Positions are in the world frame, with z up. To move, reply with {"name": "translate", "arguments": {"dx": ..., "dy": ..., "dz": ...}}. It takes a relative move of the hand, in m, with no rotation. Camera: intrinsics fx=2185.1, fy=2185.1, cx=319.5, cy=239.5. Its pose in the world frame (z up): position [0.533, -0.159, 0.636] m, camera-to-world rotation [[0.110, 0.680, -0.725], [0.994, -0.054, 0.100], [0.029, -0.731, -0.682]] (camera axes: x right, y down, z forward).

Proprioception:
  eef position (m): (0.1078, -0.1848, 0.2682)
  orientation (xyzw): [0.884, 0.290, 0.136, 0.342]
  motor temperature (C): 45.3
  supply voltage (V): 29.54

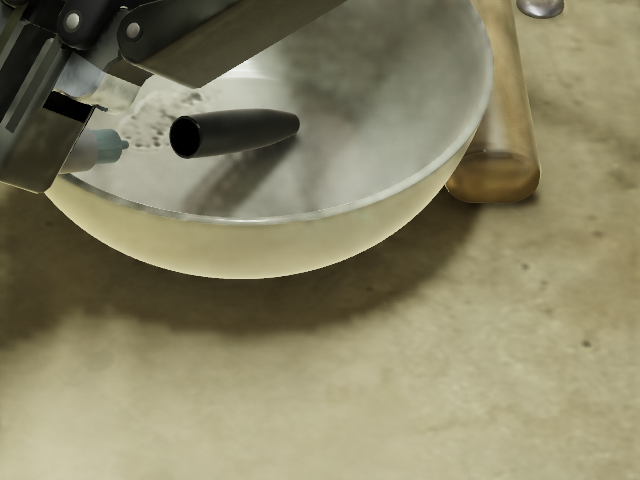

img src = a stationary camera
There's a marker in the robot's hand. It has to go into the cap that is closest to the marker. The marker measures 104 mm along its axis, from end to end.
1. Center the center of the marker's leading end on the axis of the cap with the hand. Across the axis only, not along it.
{"name": "translate", "arguments": {"dx": -0.0025, "dy": -0.0039, "dz": -0.0026}}
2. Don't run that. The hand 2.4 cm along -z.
{"name": "translate", "arguments": {"dx": 0.0000, "dy": 0.0000, "dz": -0.0240}}
